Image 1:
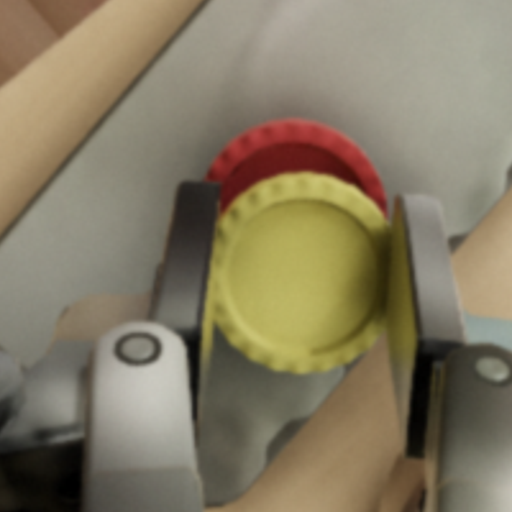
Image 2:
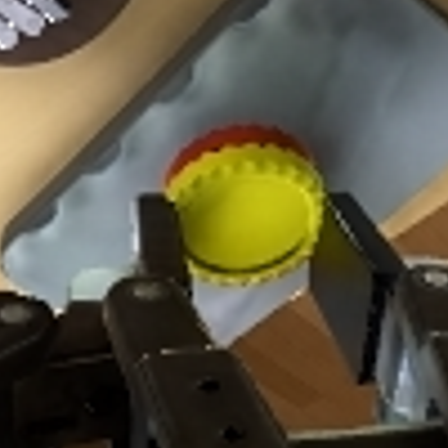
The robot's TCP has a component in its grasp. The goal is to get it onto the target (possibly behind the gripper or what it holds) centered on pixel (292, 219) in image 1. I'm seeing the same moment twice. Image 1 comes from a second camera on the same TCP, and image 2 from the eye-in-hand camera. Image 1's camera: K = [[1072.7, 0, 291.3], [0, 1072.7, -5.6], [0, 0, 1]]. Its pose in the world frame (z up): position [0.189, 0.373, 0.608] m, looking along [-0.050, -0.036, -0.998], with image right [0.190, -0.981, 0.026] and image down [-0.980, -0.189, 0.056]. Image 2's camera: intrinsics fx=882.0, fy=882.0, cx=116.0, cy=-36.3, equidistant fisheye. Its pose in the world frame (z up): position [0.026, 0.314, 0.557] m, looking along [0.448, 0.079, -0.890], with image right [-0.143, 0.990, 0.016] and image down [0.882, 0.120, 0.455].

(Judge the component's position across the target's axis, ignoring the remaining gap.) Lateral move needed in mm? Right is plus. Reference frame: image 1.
-0.8 mm
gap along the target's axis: 0.3 mm
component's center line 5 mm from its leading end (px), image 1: [303, 276]
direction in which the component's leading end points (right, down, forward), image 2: [-0.02, -0.45, 0.89]
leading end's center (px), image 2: [242, 206]
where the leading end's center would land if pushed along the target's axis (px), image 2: [242, 205]
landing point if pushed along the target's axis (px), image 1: [302, 265]
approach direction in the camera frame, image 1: [-0.03, -0.06, 1.00]

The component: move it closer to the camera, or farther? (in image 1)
Closer

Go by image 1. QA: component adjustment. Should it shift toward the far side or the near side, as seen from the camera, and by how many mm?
Near side, 7.9 mm
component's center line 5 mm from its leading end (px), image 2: [246, 224]
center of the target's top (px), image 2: [248, 233]
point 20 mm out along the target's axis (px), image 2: [263, 309]
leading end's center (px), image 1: [302, 266]
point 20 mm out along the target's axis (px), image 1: [296, 256]
